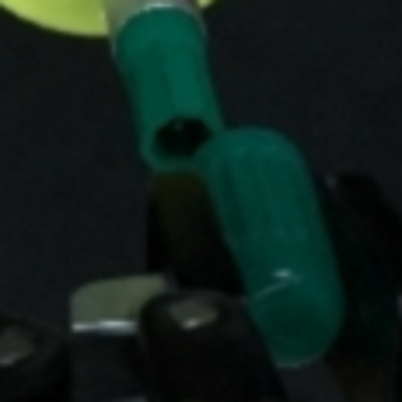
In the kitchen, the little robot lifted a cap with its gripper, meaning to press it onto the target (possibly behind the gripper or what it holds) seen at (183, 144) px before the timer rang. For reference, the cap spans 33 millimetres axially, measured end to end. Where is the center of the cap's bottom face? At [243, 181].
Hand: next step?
Swing the cap's tail end 4° away from the viewer, pivoting on its leading end. Shift the cap 7 mm to the left and 3 mm away from the viewer. Then guide it straight on.
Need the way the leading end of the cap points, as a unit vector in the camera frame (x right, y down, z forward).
[0.02, -0.47, 0.88]
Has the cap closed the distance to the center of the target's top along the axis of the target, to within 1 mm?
No
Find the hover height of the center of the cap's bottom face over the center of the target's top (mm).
17 mm
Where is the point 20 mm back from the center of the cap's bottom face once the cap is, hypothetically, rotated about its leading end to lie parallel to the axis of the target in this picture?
[269, 272]
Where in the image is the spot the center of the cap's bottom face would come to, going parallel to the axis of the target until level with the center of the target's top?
[223, 117]
